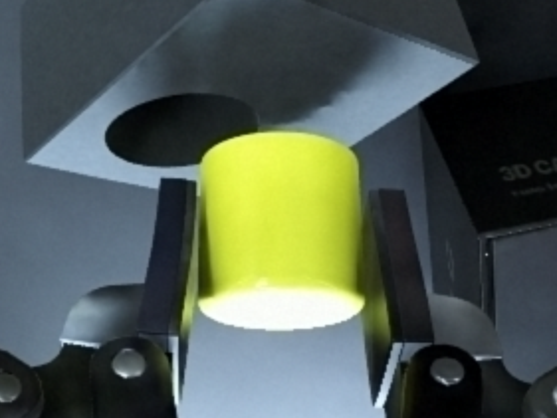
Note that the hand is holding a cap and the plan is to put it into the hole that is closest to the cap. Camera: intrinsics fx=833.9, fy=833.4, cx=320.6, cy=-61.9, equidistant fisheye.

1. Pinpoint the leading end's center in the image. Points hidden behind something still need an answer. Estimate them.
(279, 166)
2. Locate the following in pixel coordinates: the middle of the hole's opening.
(182, 133)
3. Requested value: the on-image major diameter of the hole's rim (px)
156 px
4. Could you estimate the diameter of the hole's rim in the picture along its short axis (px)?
71 px
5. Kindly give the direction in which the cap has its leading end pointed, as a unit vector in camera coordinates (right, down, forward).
[-0.03, -0.76, 0.65]
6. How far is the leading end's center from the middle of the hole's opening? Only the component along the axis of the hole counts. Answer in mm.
12.1 mm
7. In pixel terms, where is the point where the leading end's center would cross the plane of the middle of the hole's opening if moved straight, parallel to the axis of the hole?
(268, 113)
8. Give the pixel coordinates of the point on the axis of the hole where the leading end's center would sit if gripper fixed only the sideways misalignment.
(190, 186)
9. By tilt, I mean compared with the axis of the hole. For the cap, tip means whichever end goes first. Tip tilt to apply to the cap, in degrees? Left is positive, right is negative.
+10°
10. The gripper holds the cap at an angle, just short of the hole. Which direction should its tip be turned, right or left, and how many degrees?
Left, 10 degrees
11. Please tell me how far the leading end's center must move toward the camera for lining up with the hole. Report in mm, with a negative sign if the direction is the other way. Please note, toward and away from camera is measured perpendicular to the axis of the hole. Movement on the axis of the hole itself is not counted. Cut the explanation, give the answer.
-2.2
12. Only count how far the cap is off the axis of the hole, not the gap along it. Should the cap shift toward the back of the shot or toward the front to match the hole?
Toward the back
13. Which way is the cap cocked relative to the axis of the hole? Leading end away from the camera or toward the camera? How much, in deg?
Away, 1 degree
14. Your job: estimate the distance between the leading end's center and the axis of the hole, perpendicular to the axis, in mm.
18.0 mm
